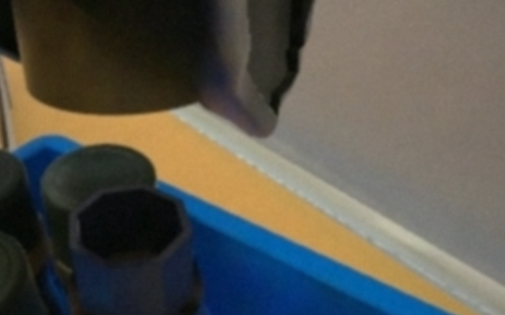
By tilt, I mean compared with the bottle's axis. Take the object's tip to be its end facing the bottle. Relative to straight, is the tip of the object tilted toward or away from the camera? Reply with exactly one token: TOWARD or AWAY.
TOWARD
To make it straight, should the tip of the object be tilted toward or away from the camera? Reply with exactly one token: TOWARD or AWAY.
AWAY
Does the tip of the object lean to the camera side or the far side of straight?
It leans to the camera side, by 7°.
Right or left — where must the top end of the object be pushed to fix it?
It must be pushed to the left.
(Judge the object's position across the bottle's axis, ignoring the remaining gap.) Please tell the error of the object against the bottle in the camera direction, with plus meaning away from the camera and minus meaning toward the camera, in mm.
-1.4 mm
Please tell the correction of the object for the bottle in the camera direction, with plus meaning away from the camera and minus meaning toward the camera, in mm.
+1.4 mm
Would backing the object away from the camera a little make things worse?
No
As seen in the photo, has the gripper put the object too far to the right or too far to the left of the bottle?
It has put it too far to the right.
